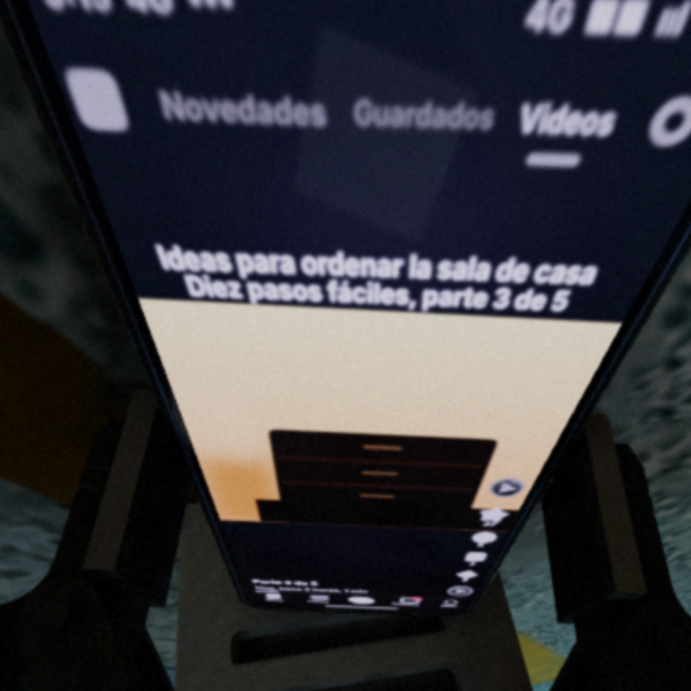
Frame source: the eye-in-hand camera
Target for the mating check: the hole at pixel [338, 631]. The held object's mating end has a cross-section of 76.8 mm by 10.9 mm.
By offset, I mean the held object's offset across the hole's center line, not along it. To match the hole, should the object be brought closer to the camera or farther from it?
Closer
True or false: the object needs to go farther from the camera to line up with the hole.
False
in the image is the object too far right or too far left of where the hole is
too far right
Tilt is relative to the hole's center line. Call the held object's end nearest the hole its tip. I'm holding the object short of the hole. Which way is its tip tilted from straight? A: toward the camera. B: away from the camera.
A
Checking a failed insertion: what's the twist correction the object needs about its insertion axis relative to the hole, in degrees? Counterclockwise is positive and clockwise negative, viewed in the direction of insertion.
10°
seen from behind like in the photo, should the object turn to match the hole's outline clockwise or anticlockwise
anticlockwise
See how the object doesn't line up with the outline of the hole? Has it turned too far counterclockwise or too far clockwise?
clockwise
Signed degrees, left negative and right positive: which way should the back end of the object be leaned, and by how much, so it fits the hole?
-7°
